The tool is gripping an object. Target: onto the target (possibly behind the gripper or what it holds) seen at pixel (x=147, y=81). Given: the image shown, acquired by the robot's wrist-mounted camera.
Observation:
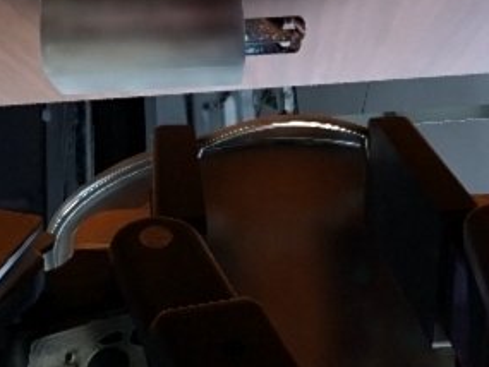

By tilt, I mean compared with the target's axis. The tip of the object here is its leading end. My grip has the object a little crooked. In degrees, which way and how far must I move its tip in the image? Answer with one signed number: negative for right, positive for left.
-2°
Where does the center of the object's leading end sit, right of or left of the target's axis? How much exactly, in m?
Right, 0.023 m
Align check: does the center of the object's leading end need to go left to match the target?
Yes
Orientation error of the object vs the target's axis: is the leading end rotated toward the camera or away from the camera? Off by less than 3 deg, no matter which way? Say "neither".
Away
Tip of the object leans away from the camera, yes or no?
Yes
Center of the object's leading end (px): [251, 239]
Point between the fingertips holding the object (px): [277, 167]
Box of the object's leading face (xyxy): [44, 121, 461, 322]
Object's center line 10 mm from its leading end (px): [257, 280]
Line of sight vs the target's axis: 79 deg
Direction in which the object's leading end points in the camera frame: [-0.06, -0.75, 0.66]
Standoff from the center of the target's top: 0.039 m
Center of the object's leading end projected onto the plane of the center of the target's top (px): [240, 75]
